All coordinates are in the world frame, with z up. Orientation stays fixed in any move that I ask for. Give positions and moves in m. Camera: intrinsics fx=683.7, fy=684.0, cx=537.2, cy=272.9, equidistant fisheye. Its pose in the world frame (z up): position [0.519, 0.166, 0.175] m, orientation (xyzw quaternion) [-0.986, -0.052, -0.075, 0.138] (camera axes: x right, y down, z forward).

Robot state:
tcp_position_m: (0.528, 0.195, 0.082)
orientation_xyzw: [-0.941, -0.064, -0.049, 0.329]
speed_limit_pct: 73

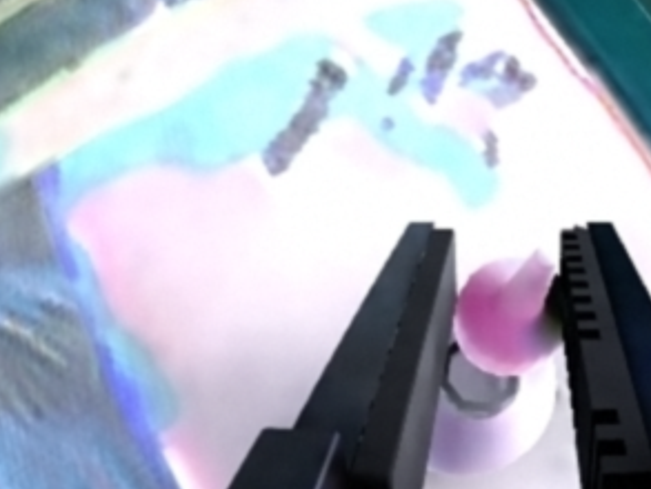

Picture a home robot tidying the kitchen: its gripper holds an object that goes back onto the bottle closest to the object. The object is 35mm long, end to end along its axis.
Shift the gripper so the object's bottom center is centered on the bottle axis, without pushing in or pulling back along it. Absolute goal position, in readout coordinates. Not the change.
(0.525, 0.187, 0.082)
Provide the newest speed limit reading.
73%
